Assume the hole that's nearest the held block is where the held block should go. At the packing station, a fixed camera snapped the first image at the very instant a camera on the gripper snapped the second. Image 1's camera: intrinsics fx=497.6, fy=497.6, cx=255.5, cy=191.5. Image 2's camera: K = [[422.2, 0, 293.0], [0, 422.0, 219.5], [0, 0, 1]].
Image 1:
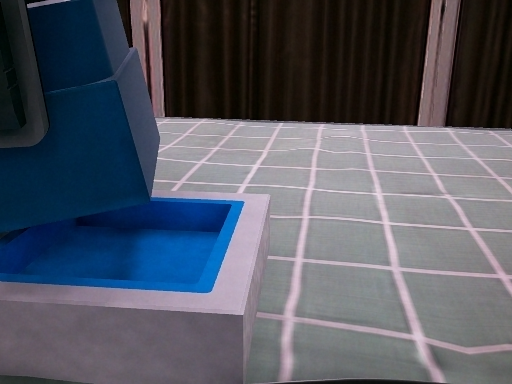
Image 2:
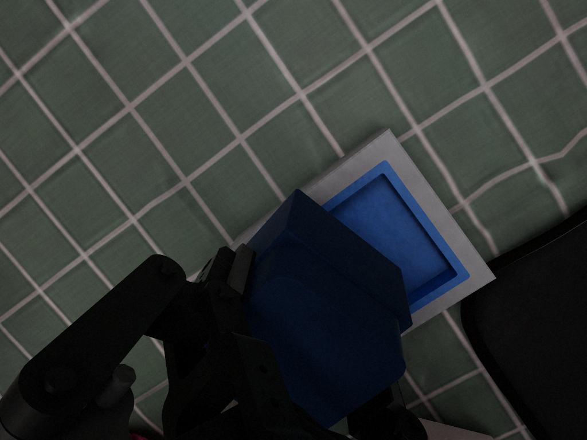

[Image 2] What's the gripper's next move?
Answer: Swing the held block's rear end 2.8° right and 12.0° to the near side, pivoting on its leading end. Turn it 12.3° clockwise, as seen from its rear end. Move the held block 29.4 mm right. Then guide it straight in.
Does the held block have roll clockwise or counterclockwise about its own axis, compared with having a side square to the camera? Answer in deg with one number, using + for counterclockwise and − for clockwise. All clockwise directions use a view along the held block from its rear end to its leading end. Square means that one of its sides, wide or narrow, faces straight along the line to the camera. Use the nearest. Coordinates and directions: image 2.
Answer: -32.9
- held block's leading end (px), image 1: [69, 182]
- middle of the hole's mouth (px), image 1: [122, 232]
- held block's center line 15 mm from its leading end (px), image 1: [55, 143]
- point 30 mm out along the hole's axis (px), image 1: [115, 143]
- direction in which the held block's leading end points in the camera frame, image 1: [0.16, 0.89, 0.43]
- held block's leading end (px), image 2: [307, 273]
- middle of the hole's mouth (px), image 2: [366, 261]
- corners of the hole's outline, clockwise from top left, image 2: [276, 249], [383, 172], [458, 274], [352, 341]
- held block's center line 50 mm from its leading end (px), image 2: [296, 348]
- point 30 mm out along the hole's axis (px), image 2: [373, 286]
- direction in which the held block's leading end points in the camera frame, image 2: [0.11, -0.46, 0.88]
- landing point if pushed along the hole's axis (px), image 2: [308, 264]
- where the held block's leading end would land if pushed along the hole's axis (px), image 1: [73, 212]
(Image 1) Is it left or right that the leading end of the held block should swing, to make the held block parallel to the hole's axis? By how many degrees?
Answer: left, 11.7°
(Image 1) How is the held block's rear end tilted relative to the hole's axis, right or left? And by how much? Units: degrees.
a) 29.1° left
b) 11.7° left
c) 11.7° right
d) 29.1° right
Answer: b
